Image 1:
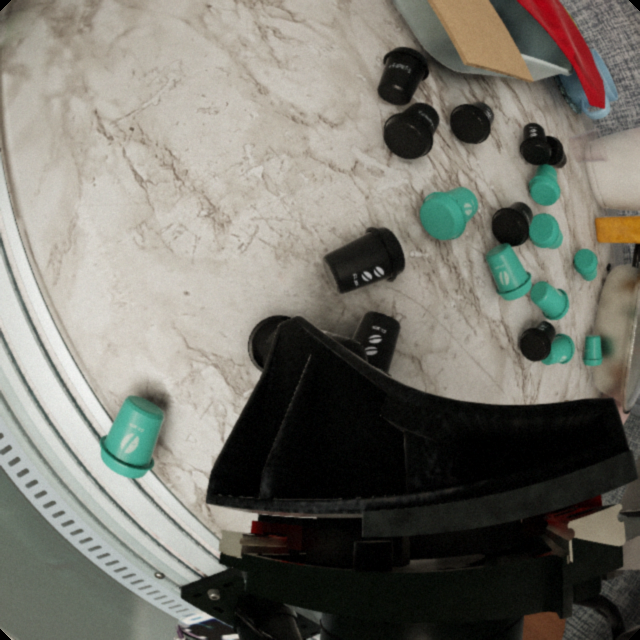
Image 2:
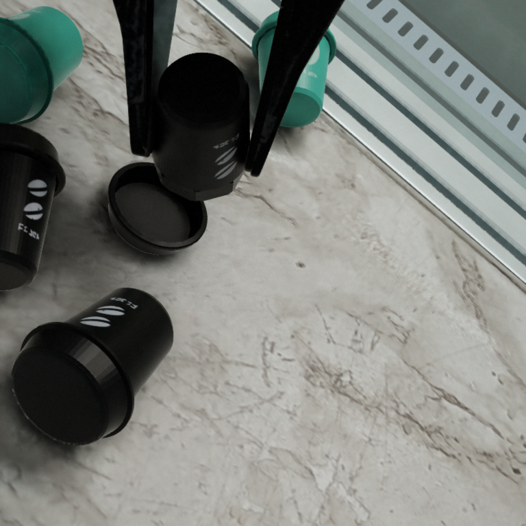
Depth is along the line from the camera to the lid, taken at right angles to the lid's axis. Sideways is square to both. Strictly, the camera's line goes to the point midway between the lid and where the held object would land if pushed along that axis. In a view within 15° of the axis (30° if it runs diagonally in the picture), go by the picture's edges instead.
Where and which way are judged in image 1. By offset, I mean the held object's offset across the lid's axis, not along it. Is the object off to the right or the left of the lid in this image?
The left
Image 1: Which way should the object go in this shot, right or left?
It should go right.
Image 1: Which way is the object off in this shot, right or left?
It's off to the left.
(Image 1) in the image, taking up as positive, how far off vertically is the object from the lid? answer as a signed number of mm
+3 mm
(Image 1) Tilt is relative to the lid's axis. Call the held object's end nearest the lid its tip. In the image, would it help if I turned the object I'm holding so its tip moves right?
Yes
